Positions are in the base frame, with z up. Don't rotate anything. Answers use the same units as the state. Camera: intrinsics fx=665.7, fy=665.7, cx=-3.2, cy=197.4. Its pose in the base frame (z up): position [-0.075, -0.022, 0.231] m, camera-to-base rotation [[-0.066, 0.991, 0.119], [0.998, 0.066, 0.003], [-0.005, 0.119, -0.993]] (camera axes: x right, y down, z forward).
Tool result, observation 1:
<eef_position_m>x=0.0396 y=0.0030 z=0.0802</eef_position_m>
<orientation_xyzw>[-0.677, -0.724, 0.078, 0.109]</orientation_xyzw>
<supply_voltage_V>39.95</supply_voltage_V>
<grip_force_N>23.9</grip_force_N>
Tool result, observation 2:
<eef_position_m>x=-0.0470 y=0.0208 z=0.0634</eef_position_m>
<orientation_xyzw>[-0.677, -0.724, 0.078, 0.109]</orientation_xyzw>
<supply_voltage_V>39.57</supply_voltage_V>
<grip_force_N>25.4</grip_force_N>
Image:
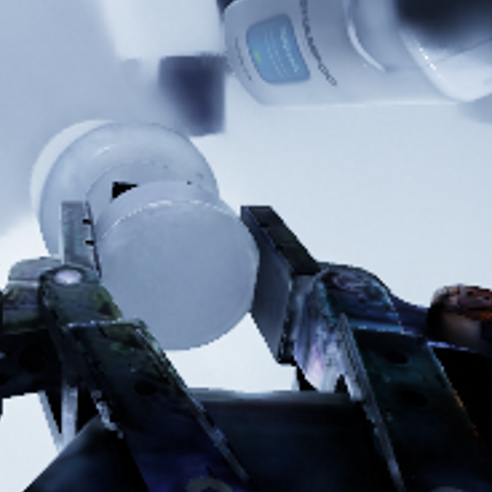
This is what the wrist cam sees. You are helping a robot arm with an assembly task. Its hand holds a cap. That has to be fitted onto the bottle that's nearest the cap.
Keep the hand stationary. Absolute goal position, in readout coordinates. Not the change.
x=-0.0470 y=0.0208 z=0.0634

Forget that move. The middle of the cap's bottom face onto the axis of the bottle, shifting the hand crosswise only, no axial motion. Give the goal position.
x=-0.0510 y=0.0197 z=0.0634
